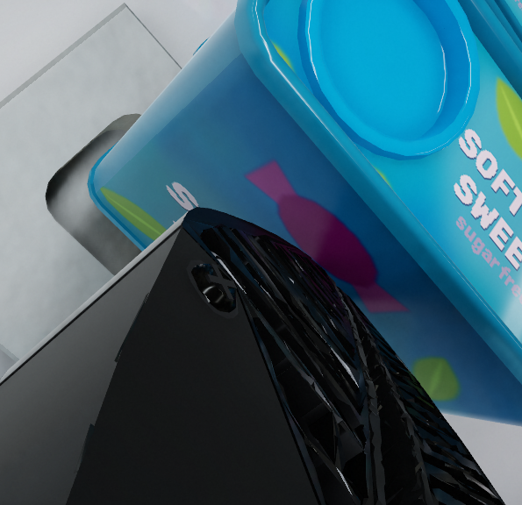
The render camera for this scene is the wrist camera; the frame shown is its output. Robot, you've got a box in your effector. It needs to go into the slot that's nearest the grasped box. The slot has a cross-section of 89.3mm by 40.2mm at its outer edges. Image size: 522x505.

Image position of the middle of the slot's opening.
(198, 260)
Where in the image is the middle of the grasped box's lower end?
(235, 254)
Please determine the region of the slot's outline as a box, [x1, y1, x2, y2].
[29, 99, 332, 408]
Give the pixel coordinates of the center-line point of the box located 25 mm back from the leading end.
(275, 243)
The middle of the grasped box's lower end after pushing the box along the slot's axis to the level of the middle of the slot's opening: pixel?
(213, 256)
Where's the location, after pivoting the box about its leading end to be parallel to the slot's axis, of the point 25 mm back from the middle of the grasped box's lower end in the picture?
(275, 250)
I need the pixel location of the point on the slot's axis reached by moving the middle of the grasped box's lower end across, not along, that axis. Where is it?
(219, 258)
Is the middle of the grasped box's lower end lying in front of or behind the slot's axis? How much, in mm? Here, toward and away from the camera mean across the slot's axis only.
4.7 mm behind
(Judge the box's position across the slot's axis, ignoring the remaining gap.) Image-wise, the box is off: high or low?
High
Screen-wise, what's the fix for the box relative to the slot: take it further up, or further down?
Take it further down on the screen.
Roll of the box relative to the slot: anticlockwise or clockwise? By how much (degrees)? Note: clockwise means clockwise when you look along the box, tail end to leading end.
1° clockwise
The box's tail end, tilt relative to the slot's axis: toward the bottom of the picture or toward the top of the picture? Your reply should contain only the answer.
Up
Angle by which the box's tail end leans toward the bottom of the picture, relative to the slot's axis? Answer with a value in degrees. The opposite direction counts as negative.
-4
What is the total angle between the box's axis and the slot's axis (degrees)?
4
